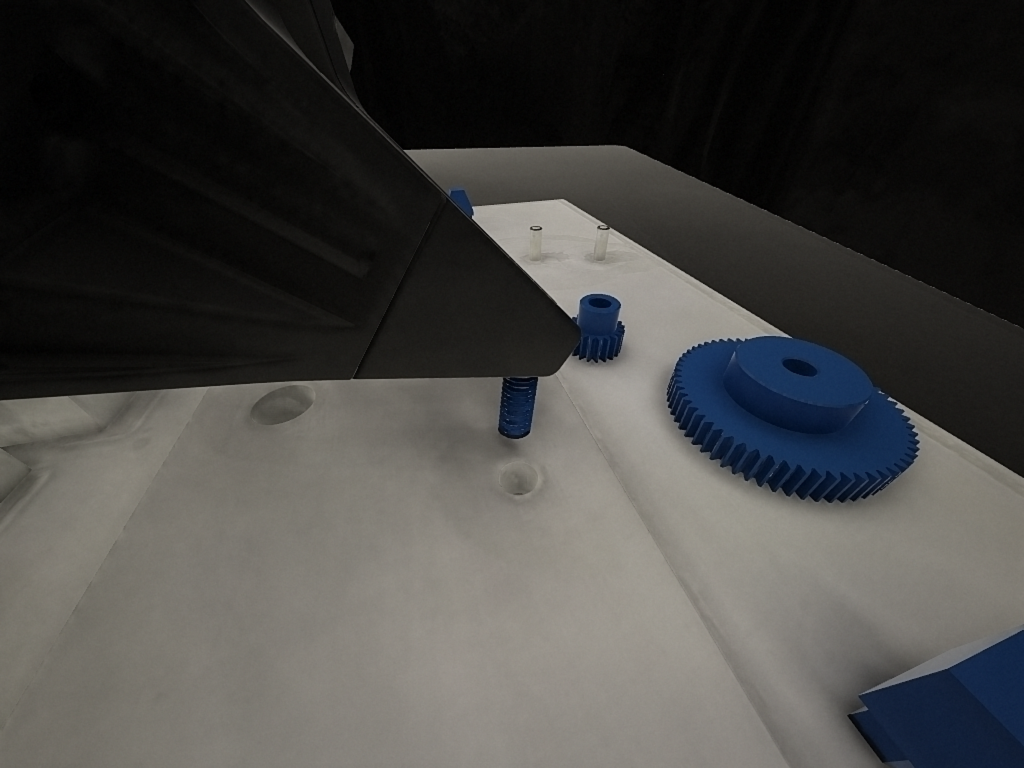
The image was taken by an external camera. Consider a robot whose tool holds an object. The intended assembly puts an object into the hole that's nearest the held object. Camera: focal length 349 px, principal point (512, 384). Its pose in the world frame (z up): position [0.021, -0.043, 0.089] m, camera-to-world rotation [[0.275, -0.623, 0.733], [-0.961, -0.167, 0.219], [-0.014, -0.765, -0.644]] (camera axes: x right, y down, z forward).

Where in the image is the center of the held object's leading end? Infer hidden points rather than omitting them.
(514, 429)

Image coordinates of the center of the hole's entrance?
(518, 477)

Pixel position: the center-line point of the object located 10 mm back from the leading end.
(518, 394)

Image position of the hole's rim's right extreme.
(537, 477)

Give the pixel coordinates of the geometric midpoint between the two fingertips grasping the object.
(552, 340)

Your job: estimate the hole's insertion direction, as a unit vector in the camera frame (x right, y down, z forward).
[0.01, 0.76, 0.64]

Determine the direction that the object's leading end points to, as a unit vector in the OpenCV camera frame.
[-0.09, 0.86, 0.49]

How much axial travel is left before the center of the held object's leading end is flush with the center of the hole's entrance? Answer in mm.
6 mm

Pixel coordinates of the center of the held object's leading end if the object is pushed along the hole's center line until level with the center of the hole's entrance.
(514, 444)

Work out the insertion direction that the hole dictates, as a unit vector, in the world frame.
[0.00, 0.00, -1.00]

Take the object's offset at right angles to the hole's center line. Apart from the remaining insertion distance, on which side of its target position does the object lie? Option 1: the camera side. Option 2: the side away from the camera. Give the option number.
2

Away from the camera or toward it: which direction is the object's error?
Away from the camera.

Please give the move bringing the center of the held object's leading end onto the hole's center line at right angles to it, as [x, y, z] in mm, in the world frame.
[-9.2, -3.5, 0.0]

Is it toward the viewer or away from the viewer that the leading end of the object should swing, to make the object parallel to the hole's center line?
Away

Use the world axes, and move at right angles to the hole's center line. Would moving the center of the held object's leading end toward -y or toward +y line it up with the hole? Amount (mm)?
-y, 3 mm

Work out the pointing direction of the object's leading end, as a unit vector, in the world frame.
[-0.20, 0.05, -0.98]

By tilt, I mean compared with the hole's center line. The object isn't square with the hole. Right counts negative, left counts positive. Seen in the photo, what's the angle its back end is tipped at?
-6°

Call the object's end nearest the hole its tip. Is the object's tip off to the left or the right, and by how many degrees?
The left, 6°
